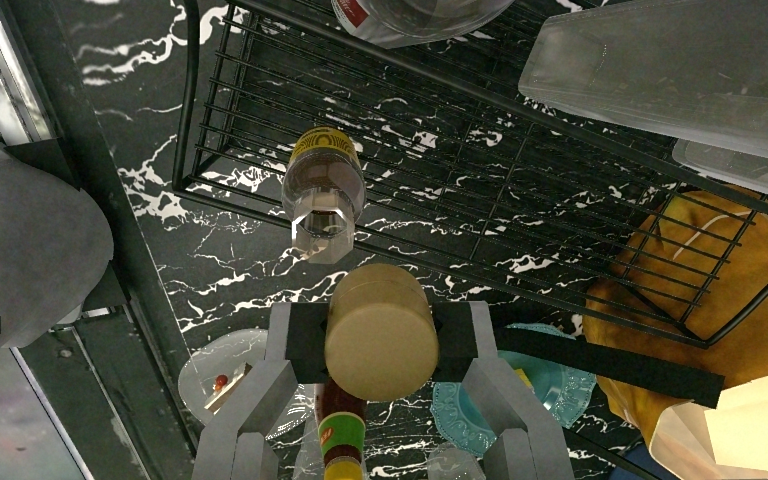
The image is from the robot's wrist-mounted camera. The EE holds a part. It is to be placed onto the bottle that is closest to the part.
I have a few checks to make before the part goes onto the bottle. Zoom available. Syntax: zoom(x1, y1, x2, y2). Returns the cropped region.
zoom(250, 130, 520, 400)
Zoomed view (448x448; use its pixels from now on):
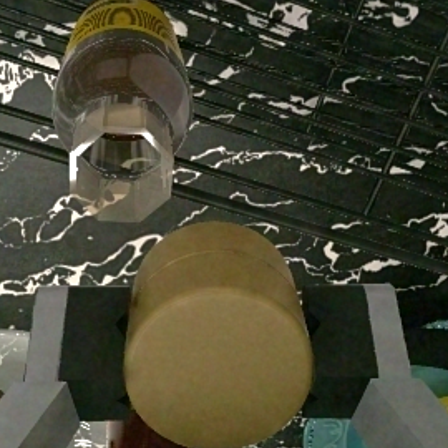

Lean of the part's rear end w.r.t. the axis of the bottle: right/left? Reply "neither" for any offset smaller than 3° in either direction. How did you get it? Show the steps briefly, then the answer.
Leading end at (213, 294)
20 mm back along its center line: (217, 352)
If it were straight, that would be at (226, 358)
The difference has a component of 8.2 px left
At about 6.3 px/mm, that's 8.2 / 6.3 = 1.3 mm
Its rear end leans asin(1.3 / 20) = 4° that way, so its leading end points right
Final answer: Left

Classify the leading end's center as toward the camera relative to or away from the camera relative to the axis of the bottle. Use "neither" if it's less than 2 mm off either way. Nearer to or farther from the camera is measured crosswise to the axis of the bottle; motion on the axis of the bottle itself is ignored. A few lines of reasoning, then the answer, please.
Leading end at (213, 294), bottle at (121, 175)
Gap along the axis ≈ 36.5 mm
Pushed straight on, it lands at (196, 213)
Its miss has a component of 45.0 px away from the camera
Scale that way ≈ 4.1 px/mm
Offset = 45.0 / 4.1 = 11.0 mm
Final answer: Away

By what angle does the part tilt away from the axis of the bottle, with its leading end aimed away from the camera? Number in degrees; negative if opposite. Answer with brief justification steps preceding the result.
If it were straight, the part would be seen about 31° from end-on
It's seen about 27° from end-on
Its rear end leans 31 - 27 = 4° toward the camera, so its leading end points away from the camera
Final answer: 4
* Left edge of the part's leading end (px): (133, 301)
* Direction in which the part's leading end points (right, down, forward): [-0.05, -0.32, 0.95]
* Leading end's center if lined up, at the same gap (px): (119, 250)
